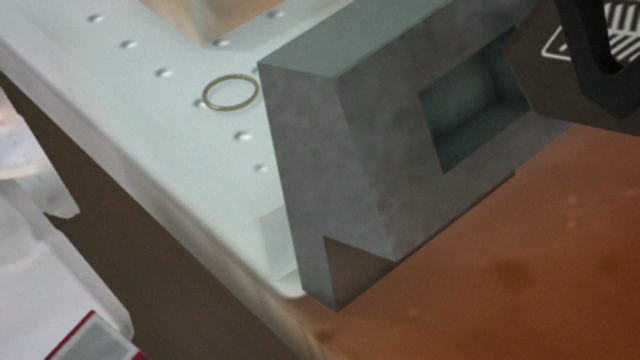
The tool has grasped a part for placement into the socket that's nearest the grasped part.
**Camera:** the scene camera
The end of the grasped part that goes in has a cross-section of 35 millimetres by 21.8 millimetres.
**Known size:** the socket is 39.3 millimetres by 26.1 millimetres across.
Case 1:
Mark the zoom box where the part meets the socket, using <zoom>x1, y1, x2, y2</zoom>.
<zoom>300, 0, 640, 340</zoom>
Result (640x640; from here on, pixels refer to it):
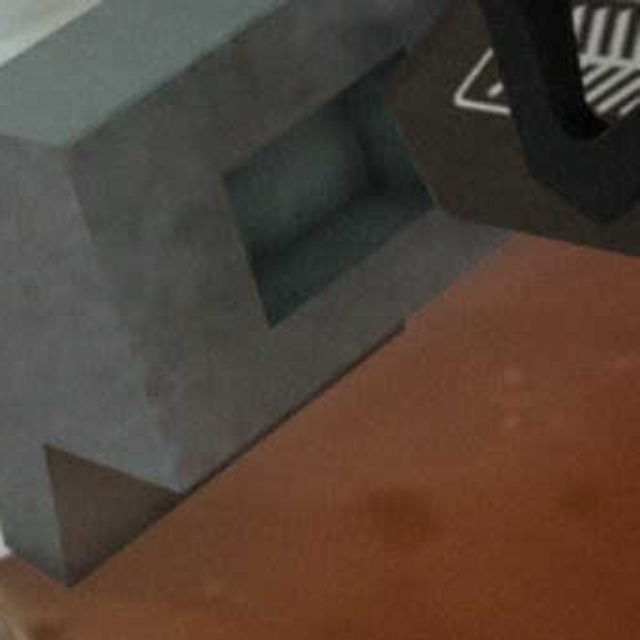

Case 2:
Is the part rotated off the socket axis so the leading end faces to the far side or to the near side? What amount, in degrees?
near side, 1 degree

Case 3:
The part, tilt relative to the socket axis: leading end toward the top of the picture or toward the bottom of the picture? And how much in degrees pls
0 degrees

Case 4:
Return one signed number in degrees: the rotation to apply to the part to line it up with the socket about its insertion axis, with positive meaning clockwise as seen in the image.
14

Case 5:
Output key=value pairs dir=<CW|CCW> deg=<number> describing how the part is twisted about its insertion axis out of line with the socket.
dir=CCW deg=14

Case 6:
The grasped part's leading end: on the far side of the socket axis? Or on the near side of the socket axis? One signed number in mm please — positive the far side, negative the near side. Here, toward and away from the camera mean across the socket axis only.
20

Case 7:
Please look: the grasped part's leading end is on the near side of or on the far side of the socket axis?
far side
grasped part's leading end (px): [459, 80]
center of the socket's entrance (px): [337, 186]
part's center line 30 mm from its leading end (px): [620, 102]
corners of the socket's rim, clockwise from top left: [220, 174], [404, 46], [445, 197], [270, 329]
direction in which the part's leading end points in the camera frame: [-0.62, -0.18, 0.76]
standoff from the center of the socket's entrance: 2 mm
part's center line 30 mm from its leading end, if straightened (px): [617, 102]
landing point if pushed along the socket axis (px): [450, 79]
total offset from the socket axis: 27 mm
